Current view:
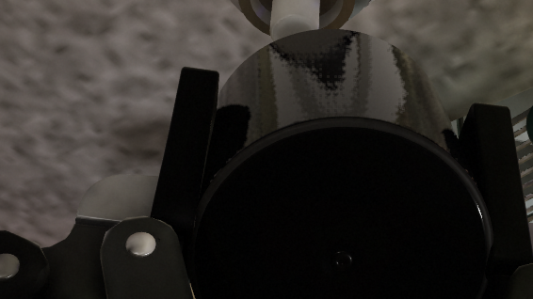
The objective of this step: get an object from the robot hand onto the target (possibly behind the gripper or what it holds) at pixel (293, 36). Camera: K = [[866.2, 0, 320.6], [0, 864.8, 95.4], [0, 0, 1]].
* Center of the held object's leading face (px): (328, 143)
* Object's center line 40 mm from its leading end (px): (338, 238)
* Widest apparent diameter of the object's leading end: 240 px
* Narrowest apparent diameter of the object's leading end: 218 px
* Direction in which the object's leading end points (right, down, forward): [-0.04, -0.36, 0.93]
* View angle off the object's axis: 24.4°
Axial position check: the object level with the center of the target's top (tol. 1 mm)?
No
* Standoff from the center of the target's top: 35 mm
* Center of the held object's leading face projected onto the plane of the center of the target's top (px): (331, 35)
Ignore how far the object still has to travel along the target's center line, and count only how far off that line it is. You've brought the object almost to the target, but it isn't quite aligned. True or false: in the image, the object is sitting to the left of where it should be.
False
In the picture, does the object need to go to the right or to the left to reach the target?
It needs to go to the left.
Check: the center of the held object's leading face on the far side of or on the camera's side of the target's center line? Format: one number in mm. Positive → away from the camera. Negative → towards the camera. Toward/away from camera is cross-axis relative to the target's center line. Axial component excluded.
-1
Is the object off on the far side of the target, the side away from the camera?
No
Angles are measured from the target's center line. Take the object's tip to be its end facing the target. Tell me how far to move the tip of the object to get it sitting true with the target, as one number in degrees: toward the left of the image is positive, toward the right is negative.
-2.5°
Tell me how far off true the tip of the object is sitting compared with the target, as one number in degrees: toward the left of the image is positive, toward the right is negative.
2.5°
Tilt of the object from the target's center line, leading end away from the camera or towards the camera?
Away
